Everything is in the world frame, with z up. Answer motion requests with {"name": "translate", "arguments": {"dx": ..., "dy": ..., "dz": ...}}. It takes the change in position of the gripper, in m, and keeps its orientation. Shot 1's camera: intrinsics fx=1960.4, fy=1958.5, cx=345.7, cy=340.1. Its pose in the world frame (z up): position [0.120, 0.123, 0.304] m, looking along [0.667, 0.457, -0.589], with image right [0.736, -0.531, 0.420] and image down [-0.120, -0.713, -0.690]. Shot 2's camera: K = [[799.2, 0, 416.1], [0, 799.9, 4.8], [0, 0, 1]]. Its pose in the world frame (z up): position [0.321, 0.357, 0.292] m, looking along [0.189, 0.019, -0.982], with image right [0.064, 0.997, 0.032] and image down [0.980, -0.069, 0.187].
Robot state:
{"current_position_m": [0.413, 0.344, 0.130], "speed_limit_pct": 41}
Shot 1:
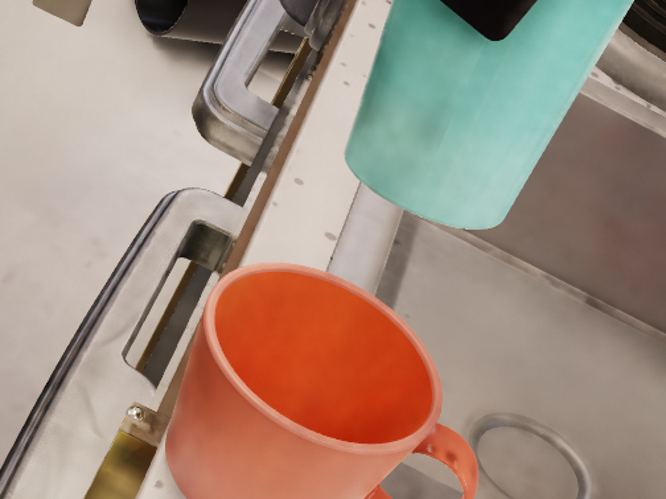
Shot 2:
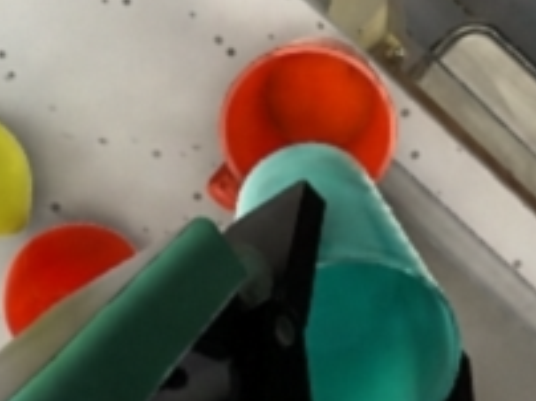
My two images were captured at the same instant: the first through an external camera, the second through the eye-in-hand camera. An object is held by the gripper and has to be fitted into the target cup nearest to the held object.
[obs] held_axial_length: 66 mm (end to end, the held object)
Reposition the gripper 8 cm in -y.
{"name": "translate", "arguments": {"dx": 0.000, "dy": -0.080, "dz": 0.000}}

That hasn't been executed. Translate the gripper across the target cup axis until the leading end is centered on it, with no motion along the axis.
{"name": "translate", "arguments": {"dx": -0.004, "dy": -0.004, "dz": 0.000}}

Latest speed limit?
41%
